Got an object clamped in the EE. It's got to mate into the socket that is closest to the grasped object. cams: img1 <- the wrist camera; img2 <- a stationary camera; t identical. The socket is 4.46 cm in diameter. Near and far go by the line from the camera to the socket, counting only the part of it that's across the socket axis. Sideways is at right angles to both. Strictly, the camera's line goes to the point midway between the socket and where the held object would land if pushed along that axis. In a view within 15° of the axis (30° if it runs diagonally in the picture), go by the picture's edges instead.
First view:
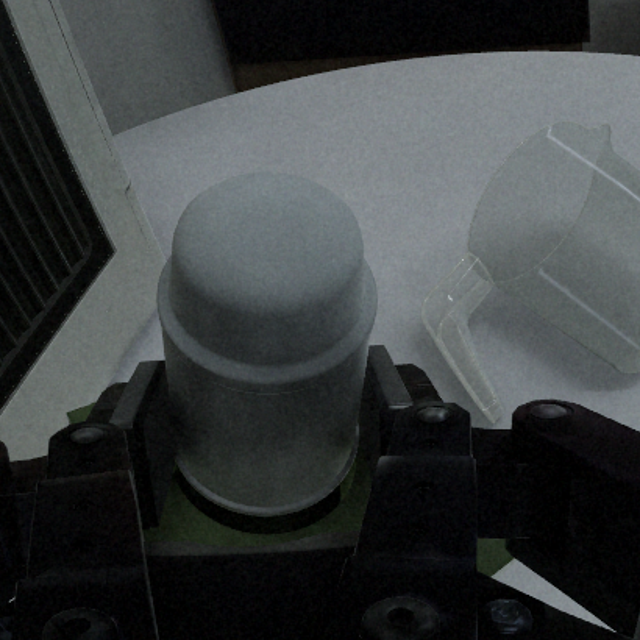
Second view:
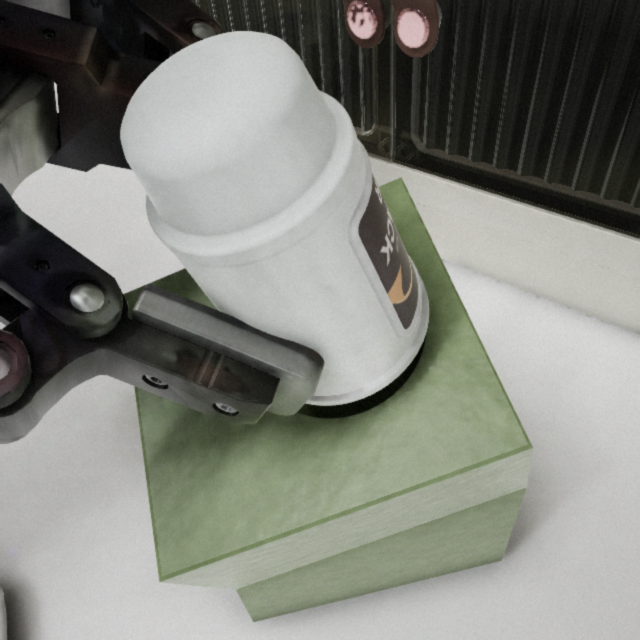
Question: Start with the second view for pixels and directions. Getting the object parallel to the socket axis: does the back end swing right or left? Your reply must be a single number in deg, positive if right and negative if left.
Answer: 2

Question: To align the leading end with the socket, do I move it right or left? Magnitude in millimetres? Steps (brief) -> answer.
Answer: Leading end at (339, 322), socket at (336, 331)
Gap along the axis ≈ 5.0 mm
Pushed straight in, it lands at (344, 331)
Its miss has a component of 7.3 px right
Scale that way ≈ 4.03 px/mm
Offset = 7.3 / 4.03 = 1.8 mm
So: left, 1.8 mm

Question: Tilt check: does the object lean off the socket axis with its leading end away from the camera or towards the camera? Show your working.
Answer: If it were straight, the object would be seen about 30° from end-on
It's seen about 36° from end-on
Its back end leans 36 - 30 = 6° away from the camera, so its leading end points towards the camera
So: towards

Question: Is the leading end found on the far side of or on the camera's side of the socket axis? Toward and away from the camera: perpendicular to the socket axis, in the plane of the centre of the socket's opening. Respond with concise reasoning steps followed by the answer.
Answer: The second view: leading end at (339, 322), socket at (336, 331)
The first view: leading end at (264, 431), socket at (263, 449)
Let g be the gap along the axis, d the offset away from the second view's camera, and s the offset to the right in the second view
s ≈ 1.8 mm
In the second view it looks 1.4 mm out along the axis: 0.49 g + 0.87 d - 0.01 s = 1.4
In the first view it looks 4.3 mm out along the axis: 0.51 g - 0.65 d + 0.56 s = 4.3
Solving: g = 5.0 mm, d = -1.2 mm
So: camera's side
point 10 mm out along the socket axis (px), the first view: (267, 427)
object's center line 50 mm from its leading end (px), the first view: (270, 303)
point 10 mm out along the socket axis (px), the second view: (325, 313)
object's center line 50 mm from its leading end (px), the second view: (248, 179)
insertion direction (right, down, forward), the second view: [0.27, 0.43, 0.86]
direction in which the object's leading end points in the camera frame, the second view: [0.34, 0.50, 0.80]
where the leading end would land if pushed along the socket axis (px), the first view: (262, 442)
